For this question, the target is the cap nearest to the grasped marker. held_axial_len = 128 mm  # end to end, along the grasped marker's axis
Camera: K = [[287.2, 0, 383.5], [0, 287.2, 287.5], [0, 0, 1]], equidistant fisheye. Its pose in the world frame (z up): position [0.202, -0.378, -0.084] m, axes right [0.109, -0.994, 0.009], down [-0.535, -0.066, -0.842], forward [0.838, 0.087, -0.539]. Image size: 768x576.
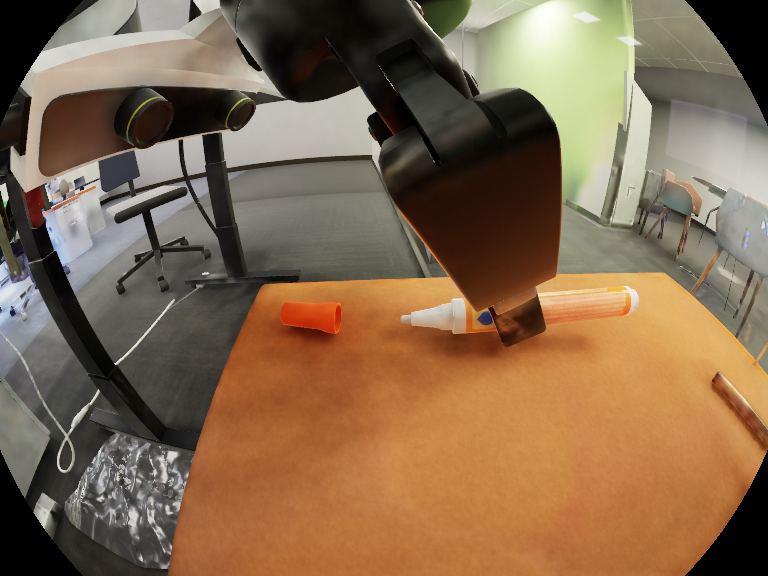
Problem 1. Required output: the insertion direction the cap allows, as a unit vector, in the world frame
[0.00, 1.00, 0.00]
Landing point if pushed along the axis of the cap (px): (338, 314)
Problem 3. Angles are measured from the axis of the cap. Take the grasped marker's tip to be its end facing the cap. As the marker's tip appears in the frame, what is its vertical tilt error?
Tip tilted down
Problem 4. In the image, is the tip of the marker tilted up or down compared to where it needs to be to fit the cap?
down
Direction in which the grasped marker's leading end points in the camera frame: [-0.99, 0.06, 0.13]
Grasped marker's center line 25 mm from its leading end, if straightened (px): (454, 323)
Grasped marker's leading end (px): (400, 319)
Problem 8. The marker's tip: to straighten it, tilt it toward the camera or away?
Toward, by 4°.
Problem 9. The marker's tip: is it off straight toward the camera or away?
Away, by 4°.
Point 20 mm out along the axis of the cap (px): (379, 321)
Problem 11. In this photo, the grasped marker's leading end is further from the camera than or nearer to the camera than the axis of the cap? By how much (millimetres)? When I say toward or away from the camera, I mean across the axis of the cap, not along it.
Nearer, 0.3 mm
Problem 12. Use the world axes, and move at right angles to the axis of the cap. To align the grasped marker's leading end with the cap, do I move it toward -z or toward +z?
-z
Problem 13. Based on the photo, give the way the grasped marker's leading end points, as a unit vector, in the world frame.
[-0.03, 0.99, -0.13]
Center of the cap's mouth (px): (337, 318)
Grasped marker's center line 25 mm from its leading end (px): (454, 316)
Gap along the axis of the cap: 29.5 mm
